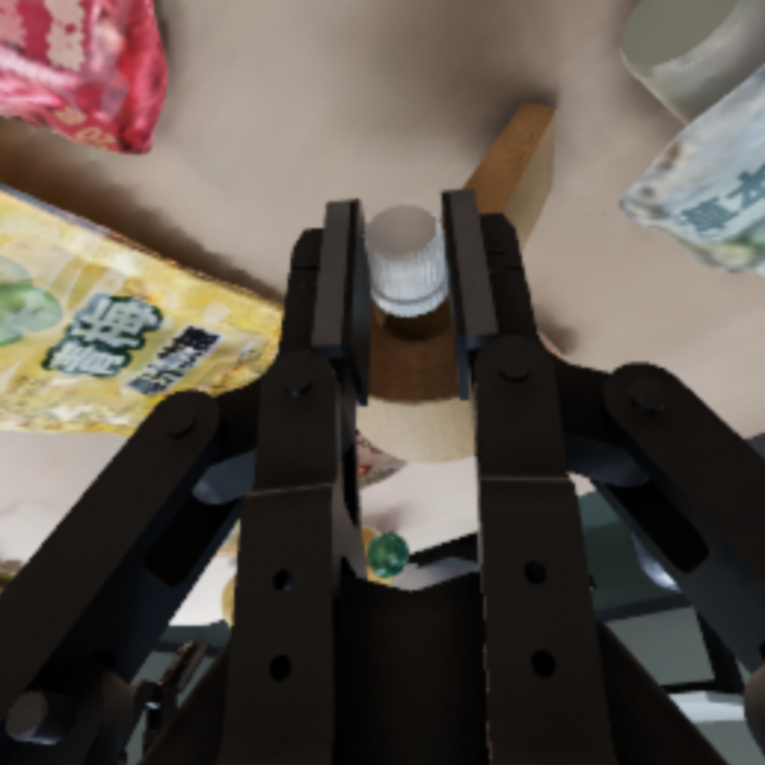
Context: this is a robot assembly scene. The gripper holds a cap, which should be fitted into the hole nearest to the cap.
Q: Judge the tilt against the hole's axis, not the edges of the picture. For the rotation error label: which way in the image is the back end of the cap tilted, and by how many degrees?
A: Right, 3.8°
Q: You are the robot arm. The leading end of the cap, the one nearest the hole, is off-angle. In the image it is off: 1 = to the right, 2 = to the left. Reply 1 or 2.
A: 2
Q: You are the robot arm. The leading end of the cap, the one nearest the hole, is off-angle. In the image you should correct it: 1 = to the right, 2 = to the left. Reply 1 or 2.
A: 1
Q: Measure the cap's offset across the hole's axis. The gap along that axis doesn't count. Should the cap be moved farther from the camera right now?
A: Yes
